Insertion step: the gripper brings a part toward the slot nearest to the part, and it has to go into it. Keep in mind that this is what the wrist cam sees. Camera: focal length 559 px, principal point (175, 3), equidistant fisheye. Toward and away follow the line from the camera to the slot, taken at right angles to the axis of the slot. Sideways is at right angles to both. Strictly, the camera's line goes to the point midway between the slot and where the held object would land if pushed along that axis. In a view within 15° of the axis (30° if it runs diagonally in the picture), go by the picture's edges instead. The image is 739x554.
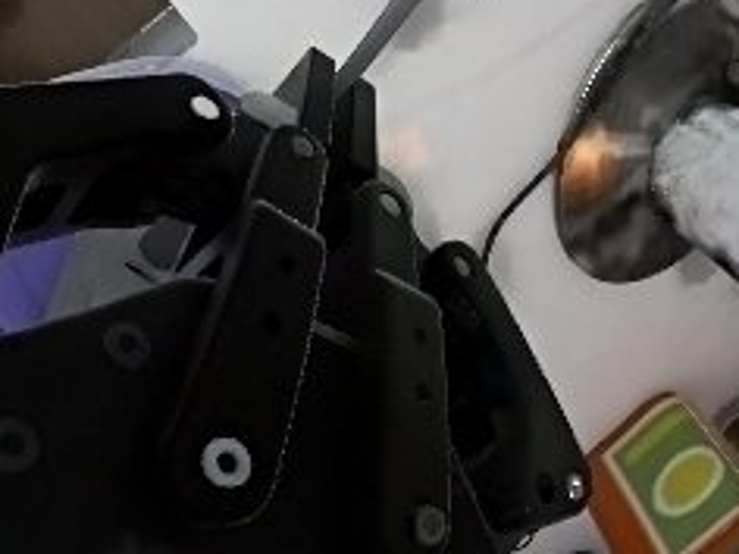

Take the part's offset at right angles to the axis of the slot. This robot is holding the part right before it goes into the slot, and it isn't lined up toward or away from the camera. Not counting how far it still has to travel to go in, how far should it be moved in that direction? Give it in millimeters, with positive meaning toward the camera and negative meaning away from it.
+3.3 mm
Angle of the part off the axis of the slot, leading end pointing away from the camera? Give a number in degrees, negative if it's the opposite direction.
+22
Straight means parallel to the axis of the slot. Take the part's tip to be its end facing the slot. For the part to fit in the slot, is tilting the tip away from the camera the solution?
No
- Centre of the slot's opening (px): (151, 280)
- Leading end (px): (155, 265)
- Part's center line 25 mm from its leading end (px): (191, 232)
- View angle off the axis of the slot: 58°
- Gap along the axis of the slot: 3.4 mm
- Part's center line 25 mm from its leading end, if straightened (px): (202, 219)
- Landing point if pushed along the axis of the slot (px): (149, 271)
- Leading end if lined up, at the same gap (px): (158, 274)
